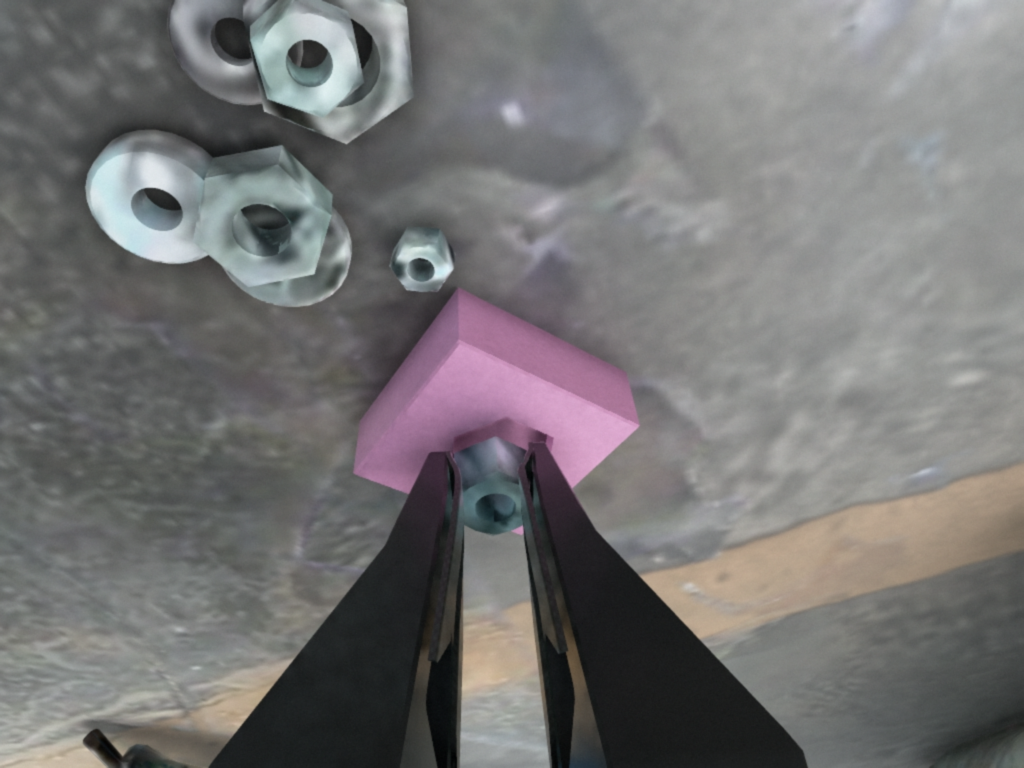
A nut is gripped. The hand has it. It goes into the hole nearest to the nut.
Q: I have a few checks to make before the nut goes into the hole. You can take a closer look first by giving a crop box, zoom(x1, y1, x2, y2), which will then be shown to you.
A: zoom(370, 320, 600, 550)
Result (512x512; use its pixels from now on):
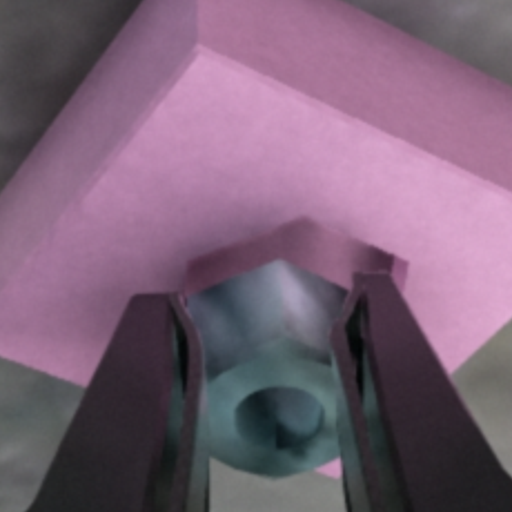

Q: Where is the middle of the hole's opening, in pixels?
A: (293, 305)

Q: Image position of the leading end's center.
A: (274, 327)

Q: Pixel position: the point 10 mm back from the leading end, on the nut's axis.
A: (278, 409)

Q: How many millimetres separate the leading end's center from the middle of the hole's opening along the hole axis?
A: 2.6 mm

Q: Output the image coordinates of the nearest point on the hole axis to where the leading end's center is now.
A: (294, 327)

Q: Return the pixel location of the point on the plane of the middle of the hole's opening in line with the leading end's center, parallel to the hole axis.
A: (273, 306)

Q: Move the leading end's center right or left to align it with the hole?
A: Right

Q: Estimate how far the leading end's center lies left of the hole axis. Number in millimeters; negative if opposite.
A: 1.9

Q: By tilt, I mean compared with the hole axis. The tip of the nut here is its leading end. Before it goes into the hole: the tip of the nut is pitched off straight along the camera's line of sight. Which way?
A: Away from the lens

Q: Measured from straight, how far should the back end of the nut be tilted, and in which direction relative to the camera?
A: 4°, away from the camera

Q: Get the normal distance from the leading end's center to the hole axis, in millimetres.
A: 1.9 mm
